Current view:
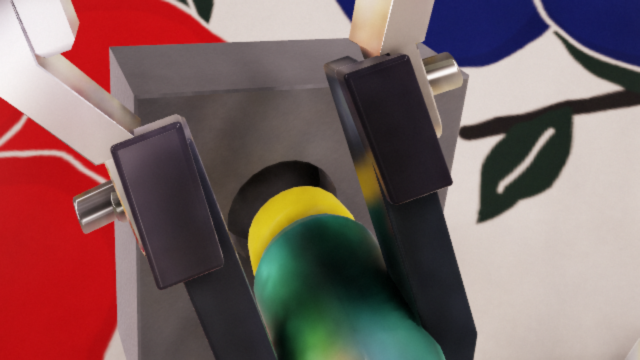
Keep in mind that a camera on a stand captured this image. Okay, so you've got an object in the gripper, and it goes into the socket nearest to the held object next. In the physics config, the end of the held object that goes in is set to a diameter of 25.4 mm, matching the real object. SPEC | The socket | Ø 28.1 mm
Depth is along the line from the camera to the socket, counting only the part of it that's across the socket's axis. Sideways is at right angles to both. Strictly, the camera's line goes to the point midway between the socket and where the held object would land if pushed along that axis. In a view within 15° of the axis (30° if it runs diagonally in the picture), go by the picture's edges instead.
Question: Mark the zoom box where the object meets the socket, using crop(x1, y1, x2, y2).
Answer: crop(90, 30, 420, 360)
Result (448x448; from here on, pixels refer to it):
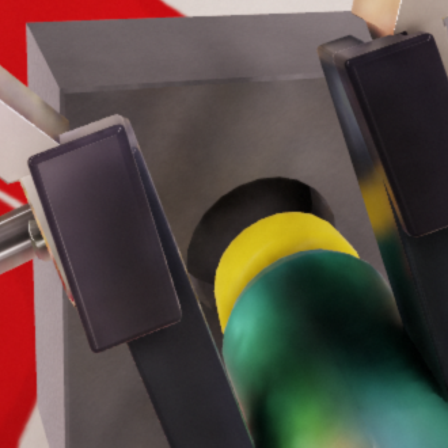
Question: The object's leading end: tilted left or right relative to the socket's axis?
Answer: right
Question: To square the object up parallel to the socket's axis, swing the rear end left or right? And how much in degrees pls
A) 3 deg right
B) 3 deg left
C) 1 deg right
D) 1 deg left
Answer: A
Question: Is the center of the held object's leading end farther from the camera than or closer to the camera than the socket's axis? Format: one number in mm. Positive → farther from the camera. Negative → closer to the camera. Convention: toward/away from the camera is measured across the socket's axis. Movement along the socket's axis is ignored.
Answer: -2.0
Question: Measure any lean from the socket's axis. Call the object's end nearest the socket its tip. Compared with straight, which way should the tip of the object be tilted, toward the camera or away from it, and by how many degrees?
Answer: Away from the camera, 4°
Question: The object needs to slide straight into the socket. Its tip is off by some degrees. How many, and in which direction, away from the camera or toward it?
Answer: 4 degrees, toward the camera.
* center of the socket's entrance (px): (263, 250)
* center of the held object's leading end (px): (276, 265)
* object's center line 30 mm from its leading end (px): (346, 383)
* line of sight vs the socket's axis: 37 deg
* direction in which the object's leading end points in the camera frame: [-0.36, -0.53, 0.77]
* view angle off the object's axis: 42 deg
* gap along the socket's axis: 8.3 mm
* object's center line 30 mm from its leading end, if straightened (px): (349, 370)
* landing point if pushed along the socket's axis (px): (259, 241)
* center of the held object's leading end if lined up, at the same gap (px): (280, 274)
